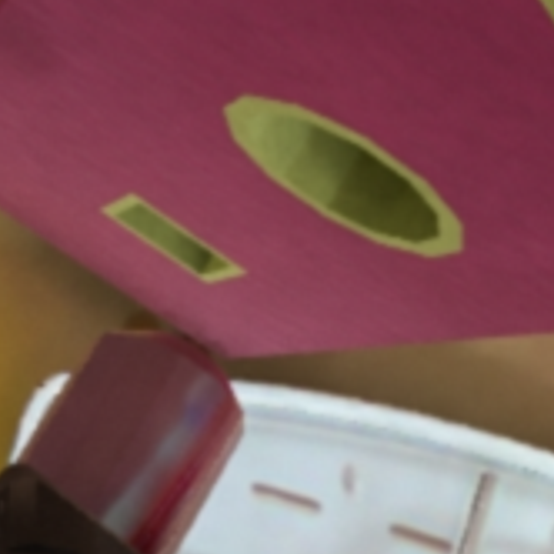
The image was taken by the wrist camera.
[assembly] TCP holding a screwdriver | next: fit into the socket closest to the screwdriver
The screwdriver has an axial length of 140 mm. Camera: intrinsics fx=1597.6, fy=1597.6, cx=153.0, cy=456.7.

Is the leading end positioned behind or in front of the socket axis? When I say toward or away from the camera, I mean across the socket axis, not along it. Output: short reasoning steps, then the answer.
Leading end at (182, 362), socket at (342, 179)
Gap along the axis ≈ 27.2 mm
Pushed straight in, it lands at (299, 170)
Its miss has a component of 14.8 px away from the viewer
Scale that way ≈ 2.62 px/mm
Offset = 14.8 / 2.62 = 5.6 mm
So: behind
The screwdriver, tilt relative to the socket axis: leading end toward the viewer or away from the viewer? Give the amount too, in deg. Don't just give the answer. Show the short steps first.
If it were straight, the screwdriver would be seen about 81° from end-on
It's seen about 65° from end-on
Its back end leans 81 - 65 = 16° toward the viewer, so its leading end points away from the viewer
So: away, 16°
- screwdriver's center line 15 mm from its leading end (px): (121, 464)
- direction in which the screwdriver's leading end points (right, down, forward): [0.47, -0.80, 0.37]
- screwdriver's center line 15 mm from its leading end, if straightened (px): (115, 470)
